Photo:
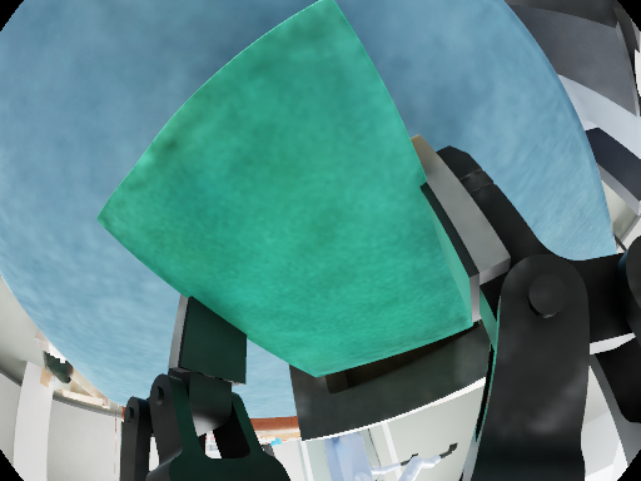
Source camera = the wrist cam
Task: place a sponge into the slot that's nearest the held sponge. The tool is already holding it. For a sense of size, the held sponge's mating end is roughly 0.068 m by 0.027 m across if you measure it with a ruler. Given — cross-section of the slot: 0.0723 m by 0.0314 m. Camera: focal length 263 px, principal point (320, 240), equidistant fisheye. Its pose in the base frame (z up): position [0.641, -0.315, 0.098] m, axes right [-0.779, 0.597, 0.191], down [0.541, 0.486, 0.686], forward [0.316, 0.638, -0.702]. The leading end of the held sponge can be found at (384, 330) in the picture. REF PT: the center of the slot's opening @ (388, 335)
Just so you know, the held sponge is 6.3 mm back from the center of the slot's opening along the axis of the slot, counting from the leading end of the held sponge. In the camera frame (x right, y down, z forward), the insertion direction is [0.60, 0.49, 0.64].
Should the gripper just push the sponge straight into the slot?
No. Tilt the sponge's tail end 10° down in the image and 3° closer to the camera, pivoting on its leading end. Roll it 6° counterclockwise, as seen from its tail end. Then push it straight in.

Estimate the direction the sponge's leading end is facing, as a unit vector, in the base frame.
[0.11, 0.98, 0.14]

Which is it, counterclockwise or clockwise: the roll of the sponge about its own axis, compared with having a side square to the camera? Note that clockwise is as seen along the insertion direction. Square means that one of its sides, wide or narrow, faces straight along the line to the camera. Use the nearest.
Clockwise

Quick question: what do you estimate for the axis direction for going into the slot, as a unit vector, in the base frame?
[0.00, 1.00, 0.00]

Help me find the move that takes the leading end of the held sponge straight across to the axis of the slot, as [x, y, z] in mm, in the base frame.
[1.1, 0.0, 0.2]

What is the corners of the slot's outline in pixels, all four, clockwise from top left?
(316, 337), (446, 263), (481, 324), (329, 395)

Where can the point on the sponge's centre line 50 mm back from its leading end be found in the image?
(319, 258)

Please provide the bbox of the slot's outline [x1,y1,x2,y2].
[316, 263, 481, 395]

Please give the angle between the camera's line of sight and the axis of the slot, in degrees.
26°

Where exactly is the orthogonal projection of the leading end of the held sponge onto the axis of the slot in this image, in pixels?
(382, 331)

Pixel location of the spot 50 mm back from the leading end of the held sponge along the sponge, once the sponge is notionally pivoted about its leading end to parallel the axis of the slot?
(306, 286)

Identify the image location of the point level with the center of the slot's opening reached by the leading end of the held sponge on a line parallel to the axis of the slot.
(390, 333)
